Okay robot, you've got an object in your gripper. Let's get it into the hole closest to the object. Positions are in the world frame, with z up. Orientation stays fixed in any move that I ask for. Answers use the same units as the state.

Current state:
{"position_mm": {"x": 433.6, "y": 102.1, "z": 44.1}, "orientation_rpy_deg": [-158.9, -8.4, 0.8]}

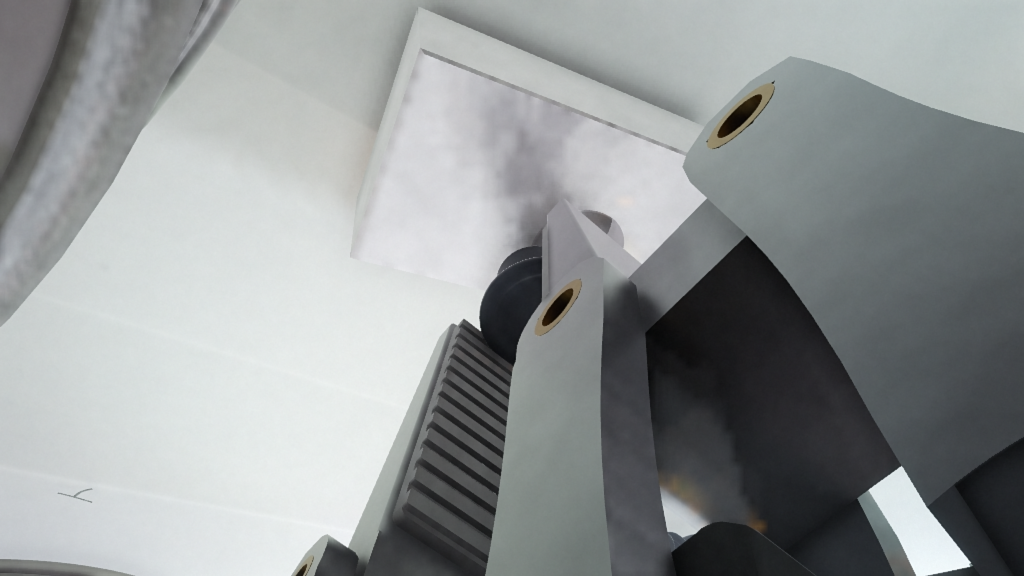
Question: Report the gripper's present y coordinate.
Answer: 102.1
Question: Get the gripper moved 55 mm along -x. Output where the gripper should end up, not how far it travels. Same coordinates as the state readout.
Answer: {"x": 378.6, "y": 102.1, "z": 44.1}
